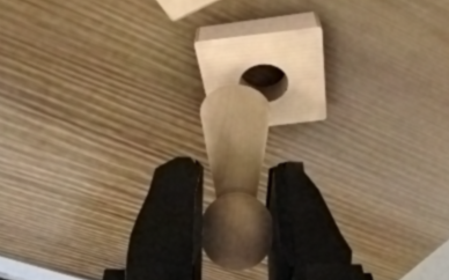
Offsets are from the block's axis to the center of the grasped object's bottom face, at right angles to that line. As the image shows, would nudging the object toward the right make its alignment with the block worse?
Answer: No
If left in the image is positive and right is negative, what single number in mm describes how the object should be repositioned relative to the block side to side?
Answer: -10.6 mm
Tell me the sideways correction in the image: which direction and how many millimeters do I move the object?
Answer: Right, 10.6 mm
